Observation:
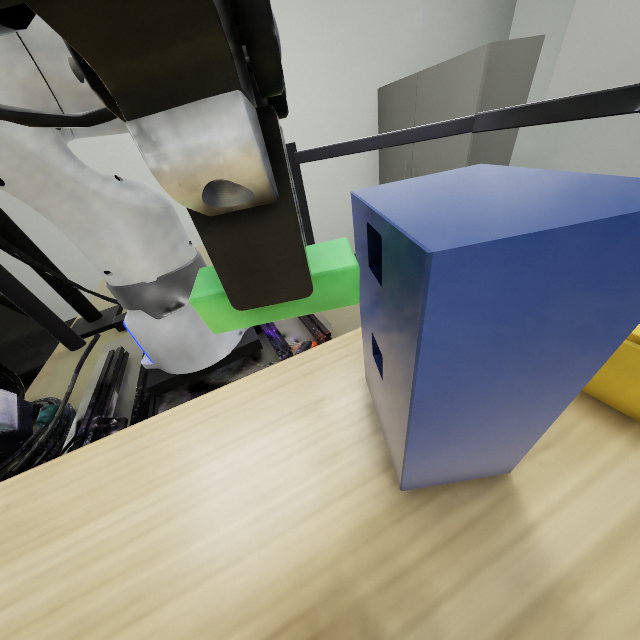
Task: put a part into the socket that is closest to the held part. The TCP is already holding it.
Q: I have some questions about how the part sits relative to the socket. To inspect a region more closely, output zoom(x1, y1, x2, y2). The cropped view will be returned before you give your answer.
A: zoom(110, 90, 400, 380)
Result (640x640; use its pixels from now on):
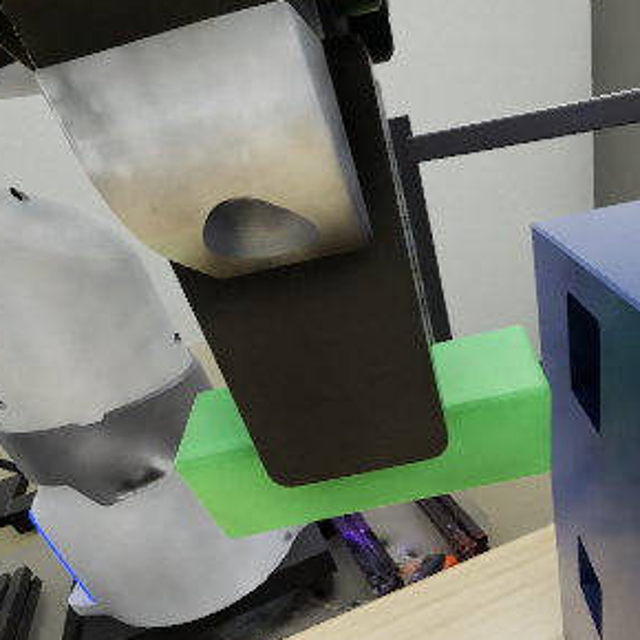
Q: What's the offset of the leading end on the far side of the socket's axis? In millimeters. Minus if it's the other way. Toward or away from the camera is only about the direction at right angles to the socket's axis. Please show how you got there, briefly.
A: Leading end at (539, 398), socket at (583, 361)
Gap along the axis ≈ 8.0 mm
Pushed straight in, it lands at (594, 387)
Its miss has a component of 7.8 px toward the camera
Scale that way ≈ 1.75 px/mm
Offset = 7.8 / 1.75 = 4.5 mm
Answer: -4.5
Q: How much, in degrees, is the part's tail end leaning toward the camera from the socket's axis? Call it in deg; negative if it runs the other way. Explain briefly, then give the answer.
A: Leading end at (539, 398)
30 mm back along its center line: (334, 440)
If it were straight, that would be at (334, 439)
The difference has a component of 0.2 px toward the camera
At about 1.72 px/mm, that's 0.2 / 1.72 = 0.1 mm
Its tail end leans asin(0.1 / 30) = 0° that way
Answer: 0
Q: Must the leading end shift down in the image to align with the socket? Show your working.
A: Leading end at (539, 398), socket at (583, 361)
Gap along the axis ≈ 8.0 mm
Pushed straight in, it lands at (594, 387)
Its miss has a component of 28.5 px down in the image
Scale that way ≈ 7.02 px/mm
Offset = 28.5 / 7.02 = 4.1 mm
Answer: no
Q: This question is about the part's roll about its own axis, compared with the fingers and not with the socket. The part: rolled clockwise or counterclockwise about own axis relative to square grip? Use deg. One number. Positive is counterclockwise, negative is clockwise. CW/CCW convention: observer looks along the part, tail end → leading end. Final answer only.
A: -14
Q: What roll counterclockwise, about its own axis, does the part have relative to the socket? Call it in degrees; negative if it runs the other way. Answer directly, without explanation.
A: -13
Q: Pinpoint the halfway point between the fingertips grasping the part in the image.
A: (370, 424)
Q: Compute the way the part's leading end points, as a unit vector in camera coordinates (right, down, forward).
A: [0.98, -0.19, -0.03]
